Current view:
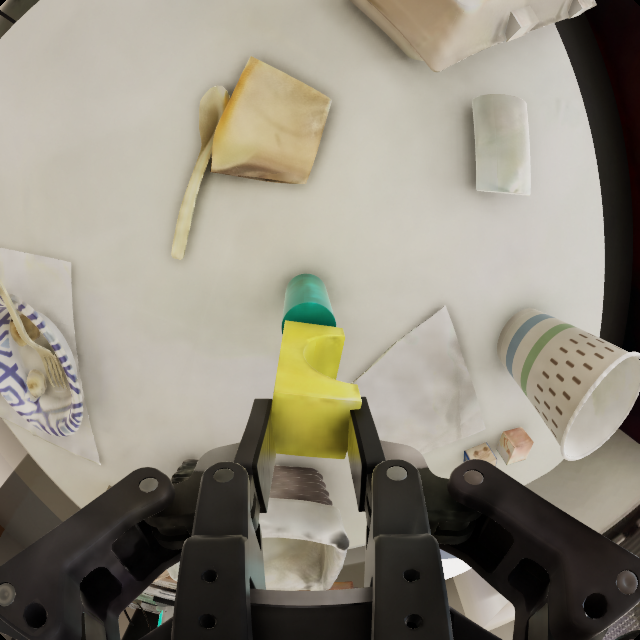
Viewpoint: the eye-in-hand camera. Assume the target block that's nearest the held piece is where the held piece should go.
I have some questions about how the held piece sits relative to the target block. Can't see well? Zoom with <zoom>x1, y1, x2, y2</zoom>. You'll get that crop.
<zoom>210, 260, 420, 470</zoom>
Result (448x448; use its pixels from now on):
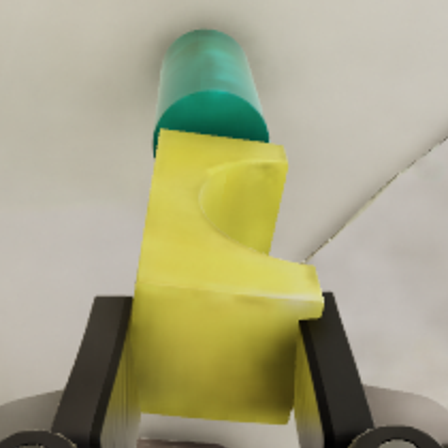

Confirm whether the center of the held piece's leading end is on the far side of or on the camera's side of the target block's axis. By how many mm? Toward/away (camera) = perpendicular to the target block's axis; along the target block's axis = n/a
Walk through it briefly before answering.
Leading end at (213, 191), target block at (211, 147)
Gap along the axis ≈ 3.0 mm
Pushed straight on, it lands at (213, 185)
Its miss has a component of 38.7 px away from the camera
Scale that way ≈ 3.71 px/mm
Offset = 38.7 / 3.71 = 10.4 mm
=> Far side, 10.4 mm

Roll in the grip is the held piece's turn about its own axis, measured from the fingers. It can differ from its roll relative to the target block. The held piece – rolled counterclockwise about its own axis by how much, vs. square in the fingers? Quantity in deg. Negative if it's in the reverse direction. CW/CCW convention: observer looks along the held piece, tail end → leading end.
-10

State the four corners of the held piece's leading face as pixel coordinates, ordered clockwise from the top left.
(160, 127), (284, 144), (262, 248), (147, 234)

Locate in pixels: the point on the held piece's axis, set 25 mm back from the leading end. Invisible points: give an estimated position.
(214, 247)

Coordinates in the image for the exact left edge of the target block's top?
(151, 150)

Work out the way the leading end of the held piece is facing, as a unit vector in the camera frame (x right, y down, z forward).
[-0.04, -0.38, 0.92]
